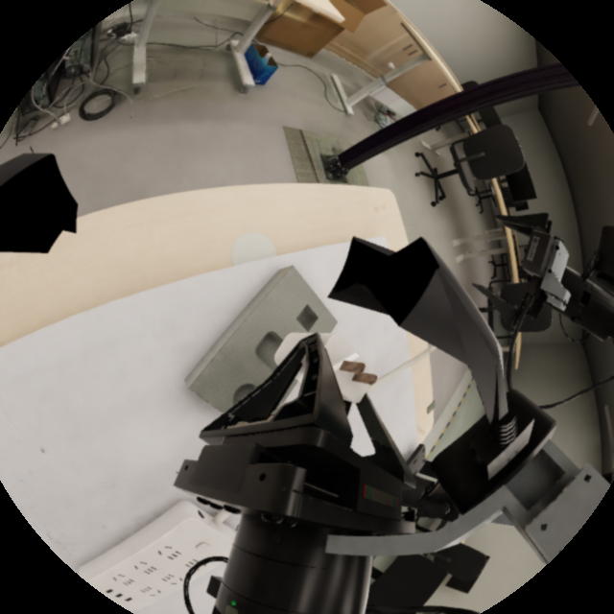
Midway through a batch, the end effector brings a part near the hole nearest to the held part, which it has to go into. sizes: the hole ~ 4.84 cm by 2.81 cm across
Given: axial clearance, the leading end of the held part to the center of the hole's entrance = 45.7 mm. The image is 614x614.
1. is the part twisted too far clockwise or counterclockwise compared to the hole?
counterclockwise
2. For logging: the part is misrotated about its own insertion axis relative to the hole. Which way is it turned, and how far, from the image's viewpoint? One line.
counterclockwise 5 degrees
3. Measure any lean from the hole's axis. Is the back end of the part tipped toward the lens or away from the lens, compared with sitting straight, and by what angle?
Toward the lens, 3°
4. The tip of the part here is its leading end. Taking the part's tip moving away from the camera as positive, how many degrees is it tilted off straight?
3°
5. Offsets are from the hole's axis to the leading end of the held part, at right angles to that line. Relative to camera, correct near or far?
Far
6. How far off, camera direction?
7.8 mm too close to the camera.
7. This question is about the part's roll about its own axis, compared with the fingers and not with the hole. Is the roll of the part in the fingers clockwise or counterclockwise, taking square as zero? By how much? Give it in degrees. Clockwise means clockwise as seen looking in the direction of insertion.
counterclockwise, 5°
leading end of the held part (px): (301, 362)
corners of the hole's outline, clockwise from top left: (271, 327), (303, 360), (287, 383), (252, 351)
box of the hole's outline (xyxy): [252, 327, 303, 383]
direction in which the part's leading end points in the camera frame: [-0.57, 0.07, 0.81]
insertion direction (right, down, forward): [-0.60, 0.04, 0.80]
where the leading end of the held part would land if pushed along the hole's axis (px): (272, 354)
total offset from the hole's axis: 7.8 mm
